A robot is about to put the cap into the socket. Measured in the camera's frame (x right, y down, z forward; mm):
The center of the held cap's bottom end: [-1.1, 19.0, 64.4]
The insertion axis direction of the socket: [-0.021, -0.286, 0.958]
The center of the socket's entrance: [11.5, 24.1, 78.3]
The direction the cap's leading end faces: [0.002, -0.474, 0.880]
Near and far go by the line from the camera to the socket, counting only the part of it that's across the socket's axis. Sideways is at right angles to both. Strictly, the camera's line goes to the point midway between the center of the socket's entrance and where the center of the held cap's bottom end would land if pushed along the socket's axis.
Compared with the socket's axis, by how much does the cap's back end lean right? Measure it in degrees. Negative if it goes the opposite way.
-3.1

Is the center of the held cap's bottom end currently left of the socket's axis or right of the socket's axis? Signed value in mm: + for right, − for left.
-11.3

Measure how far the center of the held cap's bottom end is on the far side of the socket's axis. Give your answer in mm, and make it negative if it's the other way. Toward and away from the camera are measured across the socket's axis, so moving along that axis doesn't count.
-10.7

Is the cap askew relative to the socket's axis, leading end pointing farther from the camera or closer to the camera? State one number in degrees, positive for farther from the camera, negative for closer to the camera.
-11.3
